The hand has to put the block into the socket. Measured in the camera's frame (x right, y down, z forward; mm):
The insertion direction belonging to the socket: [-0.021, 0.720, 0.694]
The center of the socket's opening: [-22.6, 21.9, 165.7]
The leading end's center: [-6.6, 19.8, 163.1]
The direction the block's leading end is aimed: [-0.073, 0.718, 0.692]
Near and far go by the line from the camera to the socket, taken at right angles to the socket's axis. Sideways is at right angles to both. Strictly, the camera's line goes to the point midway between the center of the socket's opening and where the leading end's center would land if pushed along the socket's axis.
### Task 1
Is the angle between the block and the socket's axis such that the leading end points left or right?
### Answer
left
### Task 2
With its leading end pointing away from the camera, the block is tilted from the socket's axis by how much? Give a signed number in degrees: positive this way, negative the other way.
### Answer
0.4
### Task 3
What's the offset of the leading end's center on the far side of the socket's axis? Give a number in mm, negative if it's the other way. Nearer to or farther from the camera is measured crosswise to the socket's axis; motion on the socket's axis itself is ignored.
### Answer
-2.2
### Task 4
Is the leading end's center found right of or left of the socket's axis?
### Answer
right
